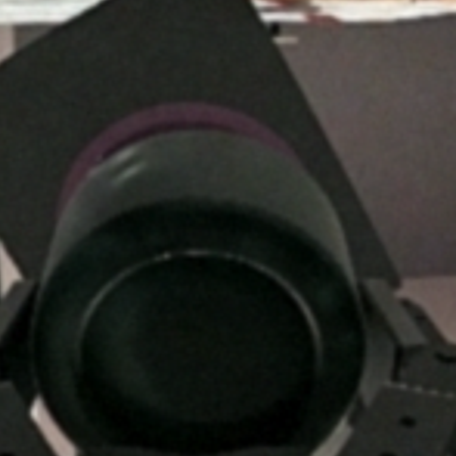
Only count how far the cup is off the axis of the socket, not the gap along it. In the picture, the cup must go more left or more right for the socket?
More left

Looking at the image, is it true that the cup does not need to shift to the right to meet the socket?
Yes

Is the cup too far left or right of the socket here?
right

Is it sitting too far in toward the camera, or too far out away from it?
Too far in toward the camera
